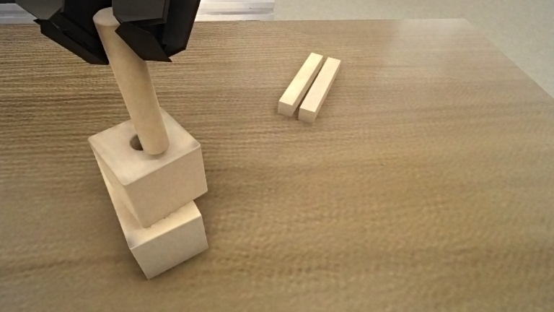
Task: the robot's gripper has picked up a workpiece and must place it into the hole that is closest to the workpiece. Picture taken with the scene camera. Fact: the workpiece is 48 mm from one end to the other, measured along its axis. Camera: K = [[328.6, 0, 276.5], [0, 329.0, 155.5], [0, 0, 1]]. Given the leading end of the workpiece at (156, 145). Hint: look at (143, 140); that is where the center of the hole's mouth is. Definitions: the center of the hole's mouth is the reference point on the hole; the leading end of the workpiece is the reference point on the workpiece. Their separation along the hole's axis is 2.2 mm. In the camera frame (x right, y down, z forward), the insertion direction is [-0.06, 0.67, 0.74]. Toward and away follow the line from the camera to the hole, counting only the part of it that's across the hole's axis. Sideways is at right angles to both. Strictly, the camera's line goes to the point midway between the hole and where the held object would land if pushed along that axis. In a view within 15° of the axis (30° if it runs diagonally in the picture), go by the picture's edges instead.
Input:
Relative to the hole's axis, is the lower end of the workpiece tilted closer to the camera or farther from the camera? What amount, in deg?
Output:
0.7° farther

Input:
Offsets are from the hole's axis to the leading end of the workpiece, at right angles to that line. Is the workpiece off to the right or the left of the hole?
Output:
It's off to the right.

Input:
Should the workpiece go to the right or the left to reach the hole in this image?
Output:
The left

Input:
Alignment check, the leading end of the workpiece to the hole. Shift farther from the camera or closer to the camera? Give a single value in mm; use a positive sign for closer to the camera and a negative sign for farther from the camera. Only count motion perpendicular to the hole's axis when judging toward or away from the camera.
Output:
-6.8

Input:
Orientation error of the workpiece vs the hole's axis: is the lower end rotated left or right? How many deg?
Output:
0.8° right

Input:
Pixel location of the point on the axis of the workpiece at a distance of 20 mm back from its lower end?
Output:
(141, 101)

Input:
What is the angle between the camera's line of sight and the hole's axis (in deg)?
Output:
47.3

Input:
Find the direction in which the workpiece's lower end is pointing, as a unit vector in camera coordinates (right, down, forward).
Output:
[-0.05, 0.66, 0.75]

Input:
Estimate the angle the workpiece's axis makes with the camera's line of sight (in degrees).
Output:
45.2

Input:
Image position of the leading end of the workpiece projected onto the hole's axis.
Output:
(141, 136)

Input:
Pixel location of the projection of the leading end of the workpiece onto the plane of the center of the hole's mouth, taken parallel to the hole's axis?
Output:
(157, 149)
